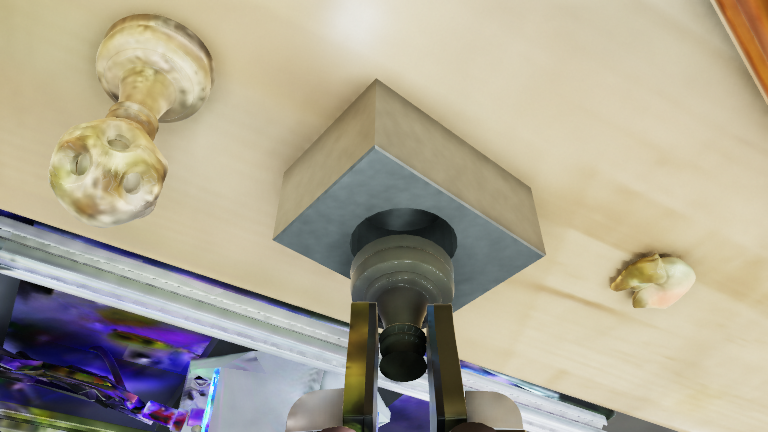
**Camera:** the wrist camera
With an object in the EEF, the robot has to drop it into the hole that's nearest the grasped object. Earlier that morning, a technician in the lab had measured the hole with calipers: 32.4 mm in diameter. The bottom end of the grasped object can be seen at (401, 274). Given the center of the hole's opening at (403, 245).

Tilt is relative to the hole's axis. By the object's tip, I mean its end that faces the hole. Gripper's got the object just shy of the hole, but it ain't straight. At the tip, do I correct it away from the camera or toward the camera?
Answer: Toward

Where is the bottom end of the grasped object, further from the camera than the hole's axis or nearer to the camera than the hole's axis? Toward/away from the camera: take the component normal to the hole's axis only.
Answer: further

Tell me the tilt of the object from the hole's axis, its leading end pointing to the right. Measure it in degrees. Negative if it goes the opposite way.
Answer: 0.1
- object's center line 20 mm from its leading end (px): (402, 324)
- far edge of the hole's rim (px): (404, 278)
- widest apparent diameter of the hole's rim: 108 px
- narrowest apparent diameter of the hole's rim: 70 px
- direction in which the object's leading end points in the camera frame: [0.01, -0.61, 0.79]
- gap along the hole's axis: 7 mm
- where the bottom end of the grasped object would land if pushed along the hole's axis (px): (401, 255)
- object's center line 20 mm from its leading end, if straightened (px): (402, 331)
